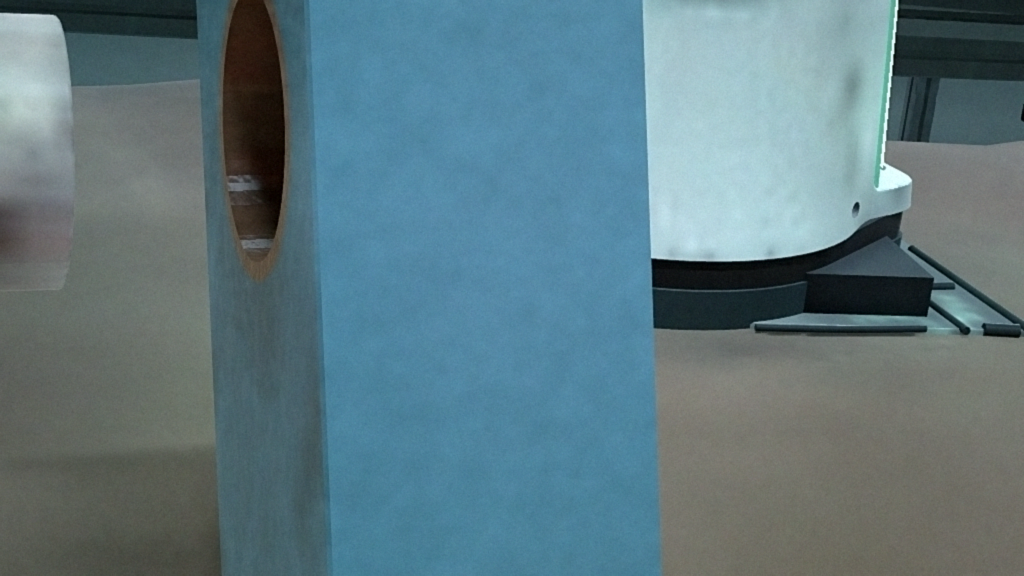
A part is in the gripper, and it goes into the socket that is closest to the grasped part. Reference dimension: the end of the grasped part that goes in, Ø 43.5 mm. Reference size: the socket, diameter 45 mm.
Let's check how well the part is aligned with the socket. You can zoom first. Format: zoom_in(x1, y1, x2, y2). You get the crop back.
zoom_in(0, 0, 470, 470)
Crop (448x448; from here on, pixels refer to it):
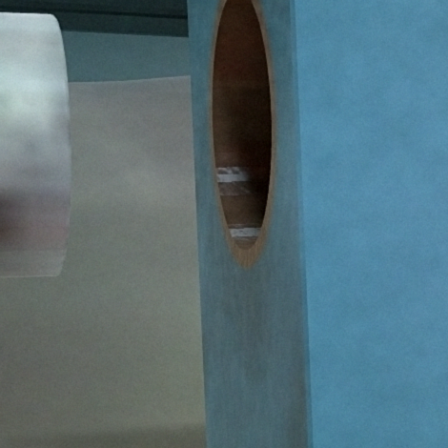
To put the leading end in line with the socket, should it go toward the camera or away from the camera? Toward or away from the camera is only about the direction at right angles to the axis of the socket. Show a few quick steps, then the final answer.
Leading end at (55,146), socket at (239,120)
Gap along the axis ≈ 31.0 mm
Pushed straight in, it lands at (238,143)
Its miss has a component of 2.1 px away from the camera
Scale that way ≈ 1.29 px/mm
Offset = 2.1 / 1.29 = 1.6 mm
So: Toward
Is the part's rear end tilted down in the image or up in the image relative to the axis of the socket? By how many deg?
1° up
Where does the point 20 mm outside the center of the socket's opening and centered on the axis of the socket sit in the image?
(122,122)
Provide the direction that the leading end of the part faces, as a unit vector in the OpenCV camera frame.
[0.93, -0.03, 0.37]
